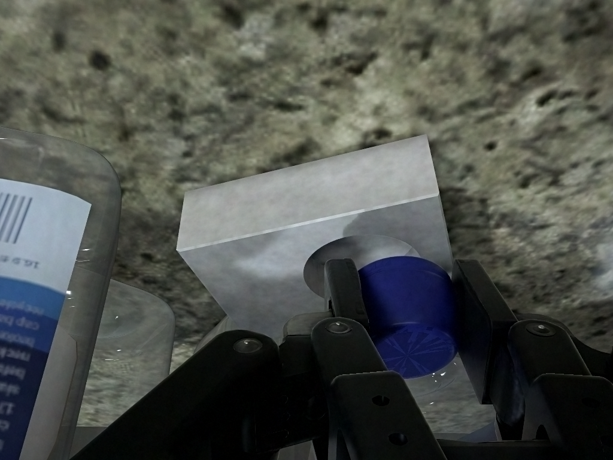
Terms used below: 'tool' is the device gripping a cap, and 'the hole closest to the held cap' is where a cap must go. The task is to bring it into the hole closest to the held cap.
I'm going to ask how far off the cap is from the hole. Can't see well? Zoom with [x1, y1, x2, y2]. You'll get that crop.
[263, 110, 613, 460]
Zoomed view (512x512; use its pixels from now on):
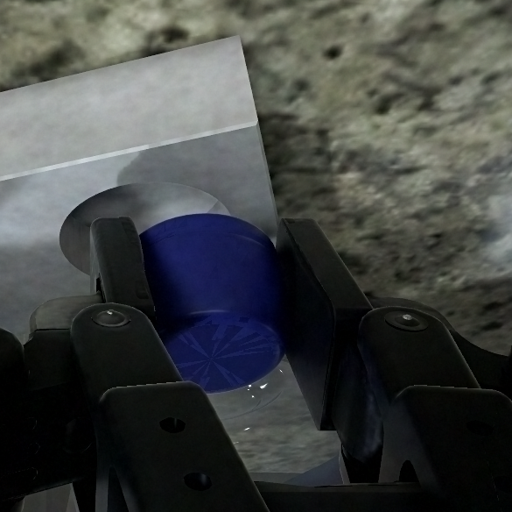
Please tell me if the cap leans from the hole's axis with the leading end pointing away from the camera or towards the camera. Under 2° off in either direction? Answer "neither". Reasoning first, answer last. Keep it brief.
Leading end at (196, 260)
20 mm back along its center line: (209, 348)
If it were straight, that would be at (209, 352)
The difference has a component of 3.6 px towards the camera
At about 2.69 px/mm, that's 3.6 / 2.69 = 1.3 mm
Its rear end leans asin(1.3 / 20) = 4° that way, so its leading end points away from the camera
Answer: away
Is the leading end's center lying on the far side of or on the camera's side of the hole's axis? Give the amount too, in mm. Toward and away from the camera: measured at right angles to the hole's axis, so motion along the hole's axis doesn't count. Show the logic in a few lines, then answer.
Leading end at (196, 260), hole at (146, 237)
Gap along the axis ≈ 11.1 mm
Pushed straight in, it lands at (190, 215)
Its miss has a component of 17.1 px towards the camera
Scale that way ≈ 2.87 px/mm
Offset = 17.1 / 2.87 = 6.0 mm
Answer: 6.0 mm to the camera's side
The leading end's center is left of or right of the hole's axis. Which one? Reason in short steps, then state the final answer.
Leading end at (196, 260), hole at (146, 237)
Gap along the axis ≈ 11.1 mm
Pushed straight in, it lands at (190, 215)
Its miss has a component of 46.3 px right
Scale that way ≈ 4.88 px/mm
Offset = 46.3 / 4.88 = 9.5 mm
Answer: right
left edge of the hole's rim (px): (60, 246)
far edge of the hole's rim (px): (153, 284)
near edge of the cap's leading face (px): (192, 209)
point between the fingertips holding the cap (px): (198, 265)
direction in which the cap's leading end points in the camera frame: [-0.01, -0.72, 0.69]
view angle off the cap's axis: 52°
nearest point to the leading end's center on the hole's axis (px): (150, 282)
